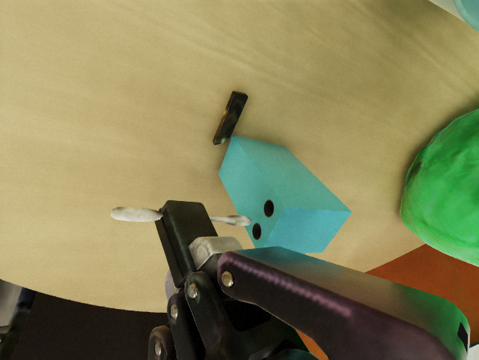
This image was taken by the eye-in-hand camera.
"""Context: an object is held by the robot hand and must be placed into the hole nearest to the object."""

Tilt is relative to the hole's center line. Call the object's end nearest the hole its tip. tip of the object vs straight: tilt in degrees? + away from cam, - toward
+15°
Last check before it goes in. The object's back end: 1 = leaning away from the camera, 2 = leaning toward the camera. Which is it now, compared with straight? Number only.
2
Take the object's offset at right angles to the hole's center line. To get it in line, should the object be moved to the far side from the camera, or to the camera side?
To the far side from the camera, 2 mm.
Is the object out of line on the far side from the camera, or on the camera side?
On the camera side, 2 mm.
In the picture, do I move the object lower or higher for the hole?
Move it lower in the picture.
